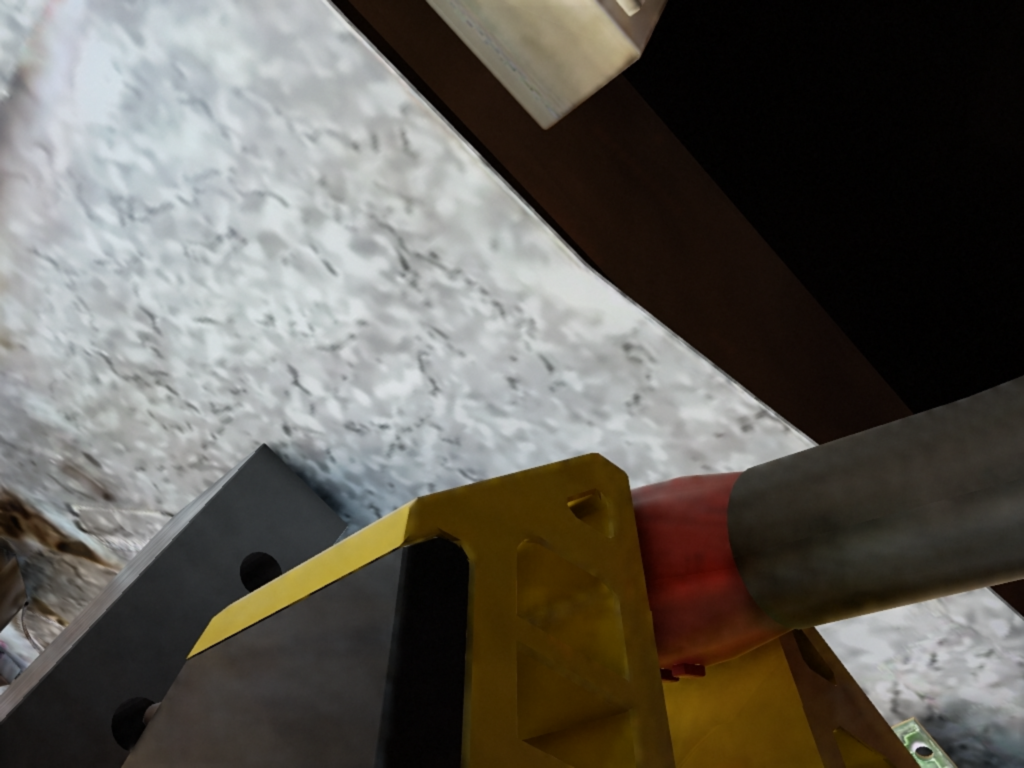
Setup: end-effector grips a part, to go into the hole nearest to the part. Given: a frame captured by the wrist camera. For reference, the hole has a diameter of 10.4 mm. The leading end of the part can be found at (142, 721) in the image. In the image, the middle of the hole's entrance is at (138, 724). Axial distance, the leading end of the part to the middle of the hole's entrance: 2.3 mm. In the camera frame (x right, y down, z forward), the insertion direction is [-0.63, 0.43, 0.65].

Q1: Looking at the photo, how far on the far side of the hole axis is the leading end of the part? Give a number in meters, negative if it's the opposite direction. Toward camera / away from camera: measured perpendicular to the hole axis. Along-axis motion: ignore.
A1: -0.0001

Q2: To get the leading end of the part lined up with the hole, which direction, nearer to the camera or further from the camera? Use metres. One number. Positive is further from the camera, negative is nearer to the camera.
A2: 0.0001

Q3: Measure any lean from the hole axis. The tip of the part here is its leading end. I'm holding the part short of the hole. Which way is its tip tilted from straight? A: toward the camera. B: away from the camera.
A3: B

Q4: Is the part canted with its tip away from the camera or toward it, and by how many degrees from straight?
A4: Tip away from the camera, 3°

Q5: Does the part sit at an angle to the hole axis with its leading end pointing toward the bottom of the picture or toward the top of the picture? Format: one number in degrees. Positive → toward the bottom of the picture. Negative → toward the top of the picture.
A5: -5

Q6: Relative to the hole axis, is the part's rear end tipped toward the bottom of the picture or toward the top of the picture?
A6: Down
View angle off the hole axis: 25°
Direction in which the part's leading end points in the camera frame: [-0.64, 0.33, 0.70]
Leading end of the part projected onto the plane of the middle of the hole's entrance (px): (137, 724)
